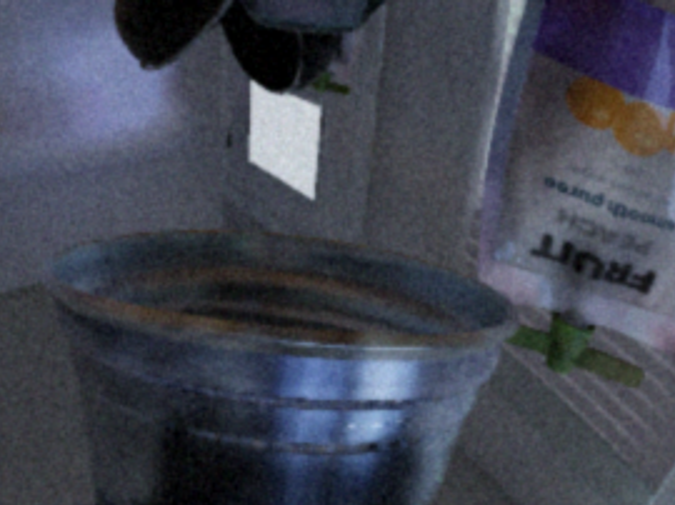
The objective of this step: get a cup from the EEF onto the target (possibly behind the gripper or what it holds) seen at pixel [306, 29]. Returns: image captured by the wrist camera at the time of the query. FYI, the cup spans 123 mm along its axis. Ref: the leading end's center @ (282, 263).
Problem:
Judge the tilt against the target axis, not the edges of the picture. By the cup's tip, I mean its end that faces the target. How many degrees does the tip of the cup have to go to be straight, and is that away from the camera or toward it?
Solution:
16°, toward the camera
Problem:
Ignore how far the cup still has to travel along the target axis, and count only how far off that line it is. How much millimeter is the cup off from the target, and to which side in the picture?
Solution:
1.7 mm to the left
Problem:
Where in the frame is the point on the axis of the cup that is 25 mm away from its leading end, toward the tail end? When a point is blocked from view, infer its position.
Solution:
(272, 377)
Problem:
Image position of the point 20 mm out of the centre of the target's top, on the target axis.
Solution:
(300, 134)
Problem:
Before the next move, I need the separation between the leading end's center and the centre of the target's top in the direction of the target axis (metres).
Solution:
0.0474
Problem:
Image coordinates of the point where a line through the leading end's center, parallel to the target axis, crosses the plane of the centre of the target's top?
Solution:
(296, 28)
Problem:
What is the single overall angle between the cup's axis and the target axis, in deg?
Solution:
16
